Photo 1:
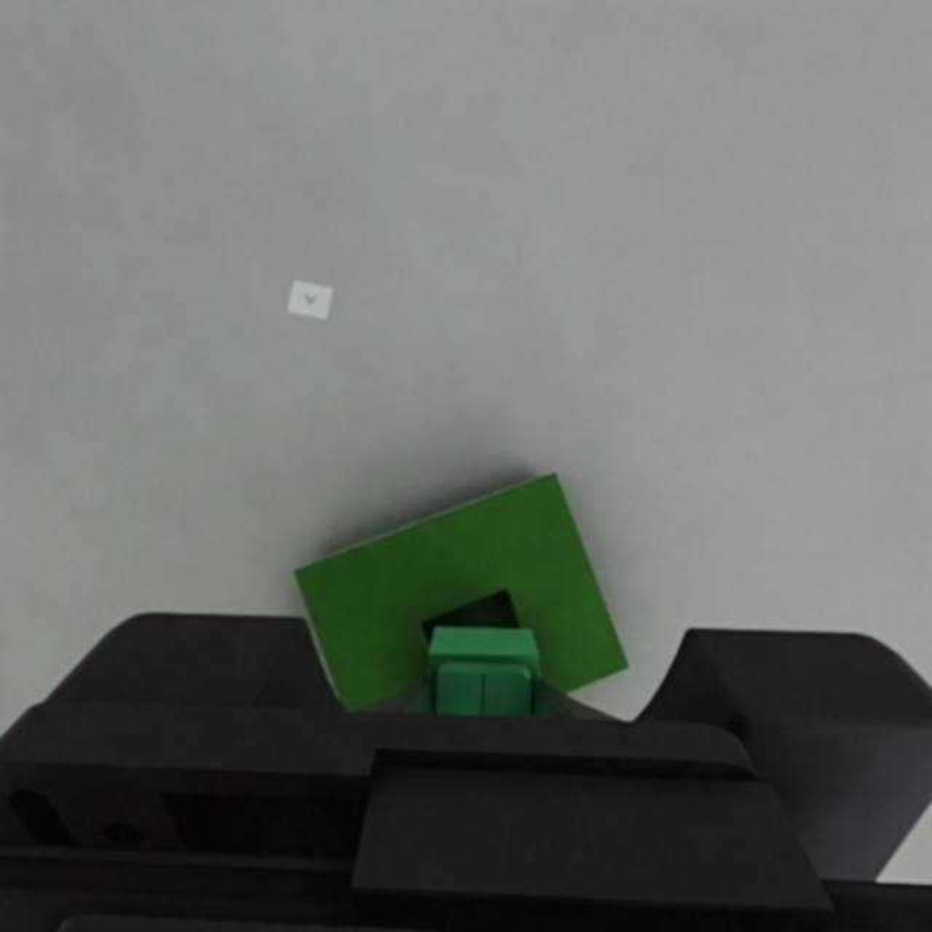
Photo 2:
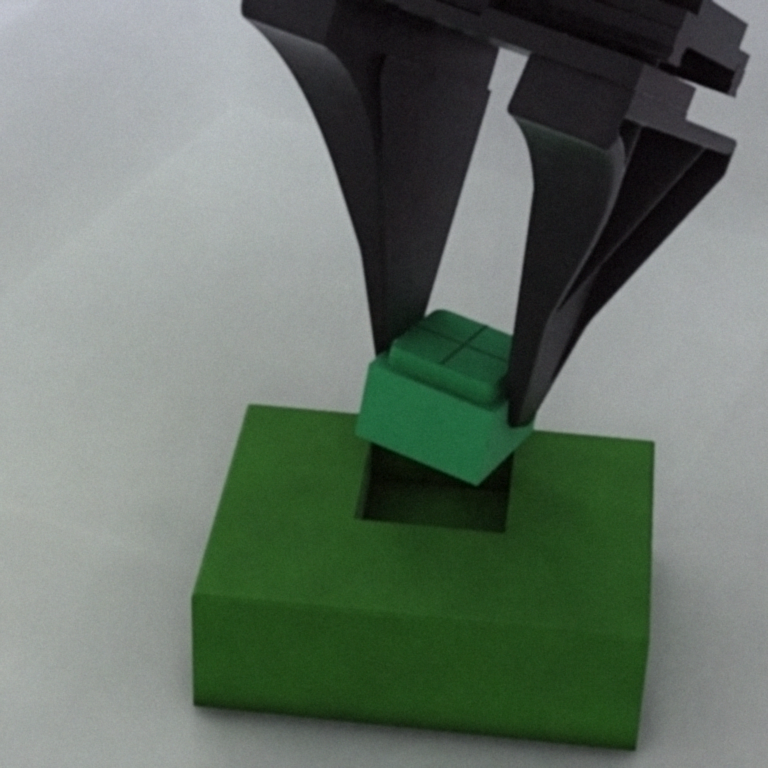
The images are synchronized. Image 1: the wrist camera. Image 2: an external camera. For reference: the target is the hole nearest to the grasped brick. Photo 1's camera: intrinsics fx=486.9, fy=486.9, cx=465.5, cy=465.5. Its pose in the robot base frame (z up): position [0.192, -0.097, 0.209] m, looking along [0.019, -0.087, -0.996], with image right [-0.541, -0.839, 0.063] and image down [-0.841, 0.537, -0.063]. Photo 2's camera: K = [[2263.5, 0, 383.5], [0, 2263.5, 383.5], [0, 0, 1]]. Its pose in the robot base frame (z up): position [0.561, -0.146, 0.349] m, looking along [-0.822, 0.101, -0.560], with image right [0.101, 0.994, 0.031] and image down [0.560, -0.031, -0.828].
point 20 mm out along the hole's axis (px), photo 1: (484, 672)
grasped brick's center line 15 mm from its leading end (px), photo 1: (482, 699)
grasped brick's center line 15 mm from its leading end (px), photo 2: (457, 378)
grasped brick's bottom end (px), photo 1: (482, 674)
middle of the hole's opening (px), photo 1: (479, 652)

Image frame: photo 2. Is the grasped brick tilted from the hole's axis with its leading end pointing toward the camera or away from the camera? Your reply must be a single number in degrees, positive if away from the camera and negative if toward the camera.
-5

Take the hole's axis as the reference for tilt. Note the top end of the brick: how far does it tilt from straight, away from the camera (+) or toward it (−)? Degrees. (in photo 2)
5°
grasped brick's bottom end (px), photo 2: (445, 433)
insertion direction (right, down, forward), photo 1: [-0.06, 0.06, 1.00]
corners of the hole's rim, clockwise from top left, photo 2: (371, 432), (515, 445), (504, 533), (353, 518)

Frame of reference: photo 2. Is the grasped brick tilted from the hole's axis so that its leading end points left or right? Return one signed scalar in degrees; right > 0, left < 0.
-8

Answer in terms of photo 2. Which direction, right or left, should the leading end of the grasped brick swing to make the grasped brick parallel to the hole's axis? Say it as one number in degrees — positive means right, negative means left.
+8
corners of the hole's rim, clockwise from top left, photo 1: (415, 624), (507, 588), (541, 680), (450, 718)
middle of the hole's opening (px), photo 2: (436, 481)
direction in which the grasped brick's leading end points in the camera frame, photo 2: [-0.17, 0.86, 0.49]
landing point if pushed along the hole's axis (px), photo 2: (442, 473)

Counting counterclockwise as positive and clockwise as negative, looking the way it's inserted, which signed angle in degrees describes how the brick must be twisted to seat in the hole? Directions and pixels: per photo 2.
21°

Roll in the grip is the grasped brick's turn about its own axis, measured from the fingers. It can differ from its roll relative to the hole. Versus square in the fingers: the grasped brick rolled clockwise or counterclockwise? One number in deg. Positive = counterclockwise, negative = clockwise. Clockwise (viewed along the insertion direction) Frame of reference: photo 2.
0

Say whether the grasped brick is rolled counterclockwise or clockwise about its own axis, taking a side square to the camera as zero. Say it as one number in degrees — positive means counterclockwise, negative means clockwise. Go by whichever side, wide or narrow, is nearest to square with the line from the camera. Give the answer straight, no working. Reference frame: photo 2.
-20

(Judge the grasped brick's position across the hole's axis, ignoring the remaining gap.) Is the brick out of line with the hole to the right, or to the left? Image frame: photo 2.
right

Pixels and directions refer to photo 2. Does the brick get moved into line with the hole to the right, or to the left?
left

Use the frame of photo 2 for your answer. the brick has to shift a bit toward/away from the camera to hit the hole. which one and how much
toward, 3.2 mm
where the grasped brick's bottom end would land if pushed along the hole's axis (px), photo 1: (479, 662)
